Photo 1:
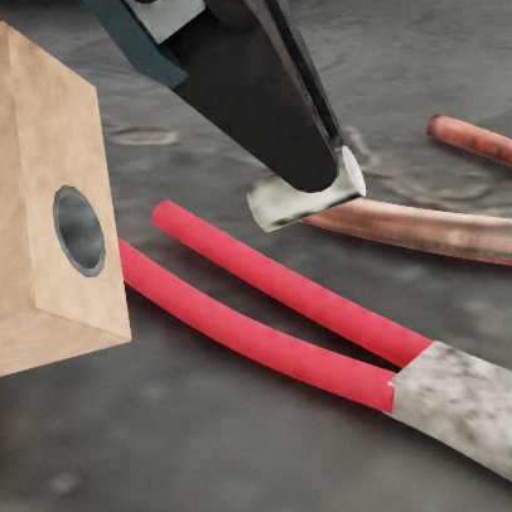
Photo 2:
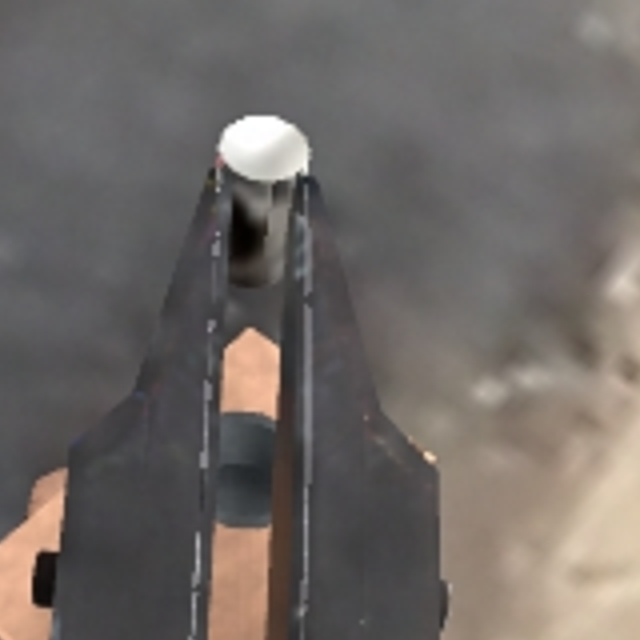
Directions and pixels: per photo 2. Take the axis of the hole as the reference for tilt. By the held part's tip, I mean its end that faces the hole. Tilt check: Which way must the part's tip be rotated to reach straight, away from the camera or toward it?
The tip must be rotated 4° toward the camera.
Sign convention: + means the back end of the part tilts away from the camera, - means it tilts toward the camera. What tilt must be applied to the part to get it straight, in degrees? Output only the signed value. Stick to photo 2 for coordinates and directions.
+4
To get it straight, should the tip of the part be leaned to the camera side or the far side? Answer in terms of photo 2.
Lean it 4° to the camera side.
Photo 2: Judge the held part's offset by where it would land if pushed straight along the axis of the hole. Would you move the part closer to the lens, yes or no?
Yes
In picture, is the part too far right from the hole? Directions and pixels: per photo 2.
No
